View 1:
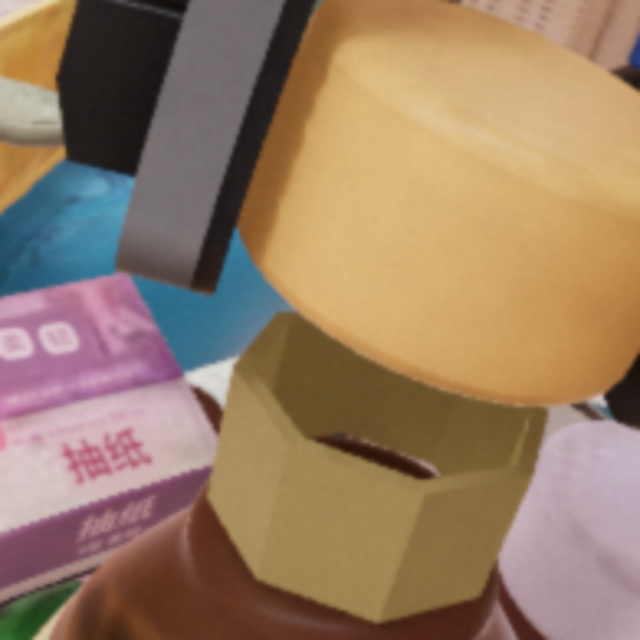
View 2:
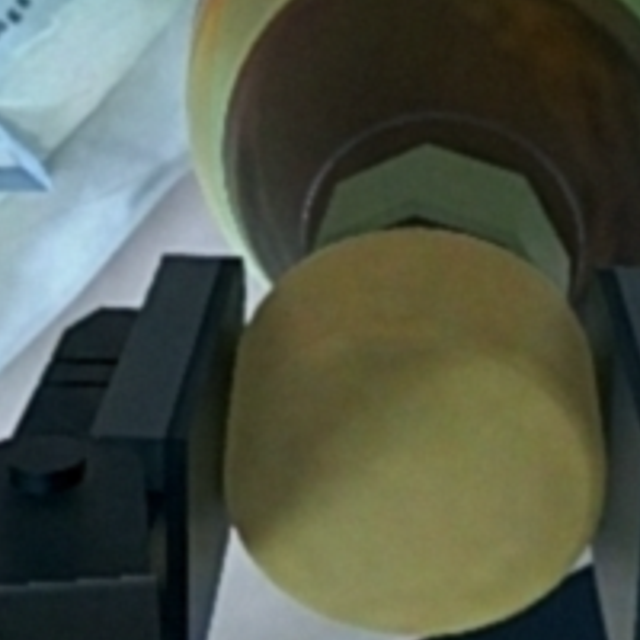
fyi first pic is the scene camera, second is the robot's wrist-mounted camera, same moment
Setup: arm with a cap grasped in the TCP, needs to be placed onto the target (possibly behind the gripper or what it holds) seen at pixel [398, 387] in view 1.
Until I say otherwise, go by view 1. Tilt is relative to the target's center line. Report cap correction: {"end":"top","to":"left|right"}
{"end":"top","to":"left"}
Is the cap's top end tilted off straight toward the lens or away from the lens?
Toward the lens, 2 degrees.
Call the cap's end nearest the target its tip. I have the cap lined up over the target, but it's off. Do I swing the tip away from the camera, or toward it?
Toward the camera.
